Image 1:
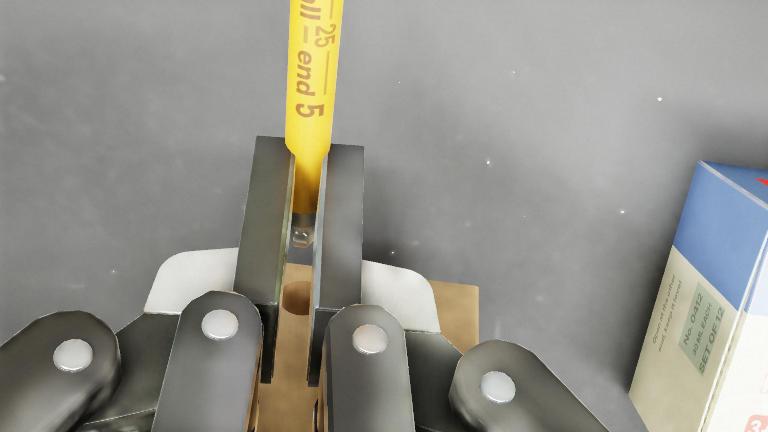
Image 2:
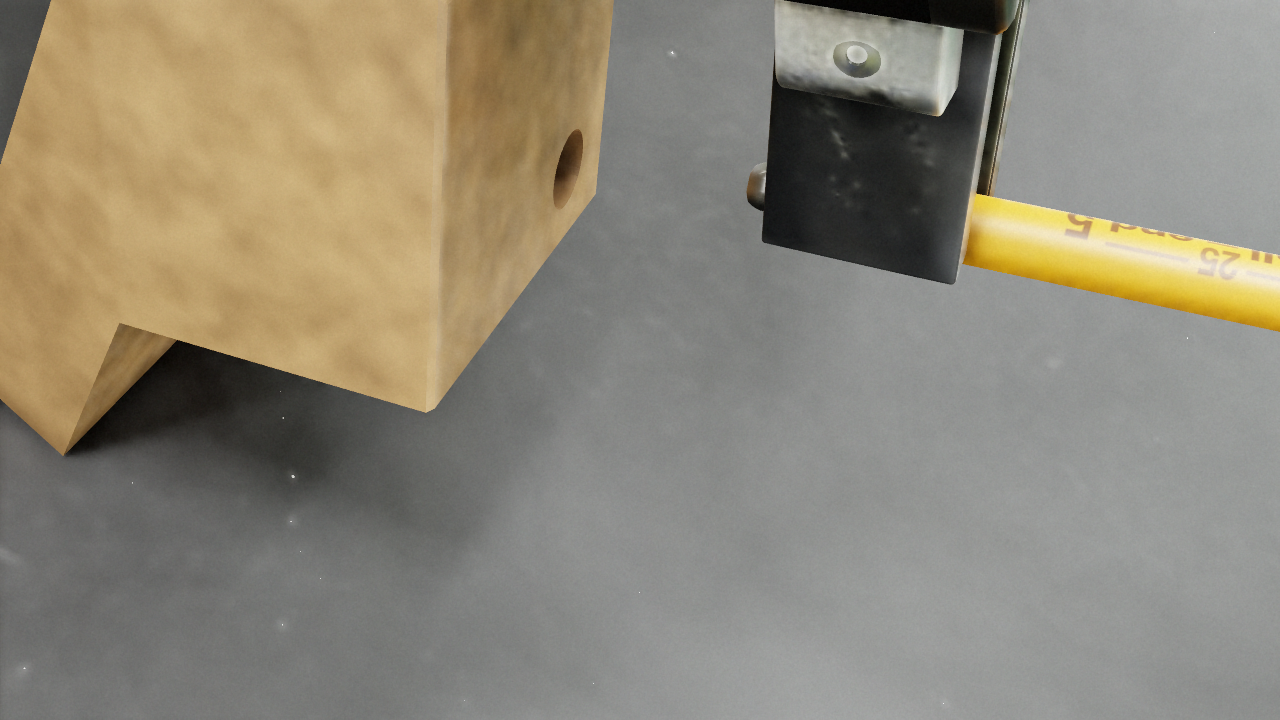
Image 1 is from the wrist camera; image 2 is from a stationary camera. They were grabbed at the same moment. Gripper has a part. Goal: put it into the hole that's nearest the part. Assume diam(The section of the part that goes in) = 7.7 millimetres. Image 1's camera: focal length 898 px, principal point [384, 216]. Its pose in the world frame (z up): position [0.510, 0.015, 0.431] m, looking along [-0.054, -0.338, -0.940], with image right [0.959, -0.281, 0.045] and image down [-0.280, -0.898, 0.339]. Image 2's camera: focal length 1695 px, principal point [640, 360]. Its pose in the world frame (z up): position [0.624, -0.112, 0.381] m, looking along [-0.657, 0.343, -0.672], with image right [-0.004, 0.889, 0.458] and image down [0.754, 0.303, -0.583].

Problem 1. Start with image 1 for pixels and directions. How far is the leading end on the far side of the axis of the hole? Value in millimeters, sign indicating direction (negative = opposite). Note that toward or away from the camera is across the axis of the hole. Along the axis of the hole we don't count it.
-3.9
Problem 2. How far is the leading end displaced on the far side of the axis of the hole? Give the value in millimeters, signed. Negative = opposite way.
-3.9
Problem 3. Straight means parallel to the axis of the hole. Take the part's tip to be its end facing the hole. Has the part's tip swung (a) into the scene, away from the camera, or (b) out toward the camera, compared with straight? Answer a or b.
a
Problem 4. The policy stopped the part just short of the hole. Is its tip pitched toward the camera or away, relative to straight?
Its tip is pitched away from the camera.
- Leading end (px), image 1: [301, 240]
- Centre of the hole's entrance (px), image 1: [302, 297]
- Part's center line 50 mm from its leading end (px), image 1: [314, 22]
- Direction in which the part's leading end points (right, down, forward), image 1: [-0.11, 0.67, 0.74]
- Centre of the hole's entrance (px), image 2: [568, 169]
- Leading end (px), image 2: [751, 183]
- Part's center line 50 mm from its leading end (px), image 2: [1211, 278]
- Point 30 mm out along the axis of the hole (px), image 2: [819, 233]
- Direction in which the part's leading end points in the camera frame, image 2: [-0.94, -0.22, 0.25]
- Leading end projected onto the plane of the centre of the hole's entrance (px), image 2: [571, 138]
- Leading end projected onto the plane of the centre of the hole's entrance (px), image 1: [297, 312]
